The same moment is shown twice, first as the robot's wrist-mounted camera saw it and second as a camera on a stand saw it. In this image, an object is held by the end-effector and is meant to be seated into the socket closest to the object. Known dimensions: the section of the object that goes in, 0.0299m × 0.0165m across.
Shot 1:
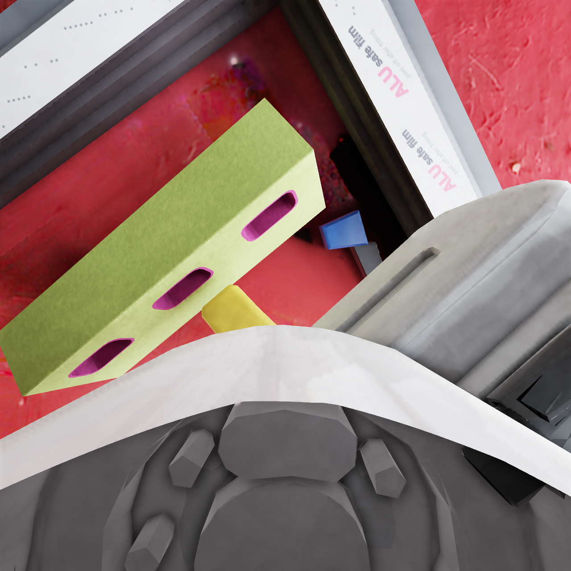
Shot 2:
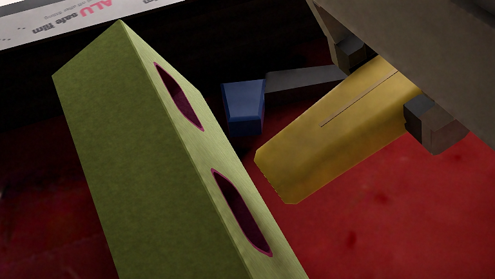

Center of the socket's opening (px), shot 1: (183, 289)
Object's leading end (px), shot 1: (217, 297)
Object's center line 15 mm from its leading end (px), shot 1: (233, 316)
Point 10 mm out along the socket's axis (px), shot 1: (193, 303)
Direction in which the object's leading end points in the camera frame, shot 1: [-0.67, -0.73, 0.11]
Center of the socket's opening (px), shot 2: (241, 211)
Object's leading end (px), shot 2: (268, 181)
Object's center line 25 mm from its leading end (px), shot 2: (321, 143)
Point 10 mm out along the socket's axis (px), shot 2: (263, 194)
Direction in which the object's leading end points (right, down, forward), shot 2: [-0.81, 0.58, -0.02]
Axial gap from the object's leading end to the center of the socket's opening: 1.21 cm
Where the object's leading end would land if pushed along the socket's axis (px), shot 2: (243, 200)
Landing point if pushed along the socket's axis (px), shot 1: (206, 281)
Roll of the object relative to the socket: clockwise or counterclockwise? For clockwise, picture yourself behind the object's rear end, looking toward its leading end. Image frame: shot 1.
Clockwise
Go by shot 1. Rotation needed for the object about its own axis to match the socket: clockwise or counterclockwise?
Counterclockwise
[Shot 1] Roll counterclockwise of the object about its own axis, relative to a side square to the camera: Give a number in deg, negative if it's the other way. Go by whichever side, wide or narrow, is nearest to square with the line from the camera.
1.9
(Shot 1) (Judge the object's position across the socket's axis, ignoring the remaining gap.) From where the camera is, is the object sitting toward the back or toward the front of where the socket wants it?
back
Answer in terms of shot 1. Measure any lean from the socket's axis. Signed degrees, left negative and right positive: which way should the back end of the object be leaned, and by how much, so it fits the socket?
-6.5°
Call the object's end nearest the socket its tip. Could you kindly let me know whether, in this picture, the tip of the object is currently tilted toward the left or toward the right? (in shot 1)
The tip is tilted toward the left.
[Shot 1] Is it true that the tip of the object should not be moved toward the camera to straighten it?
Yes
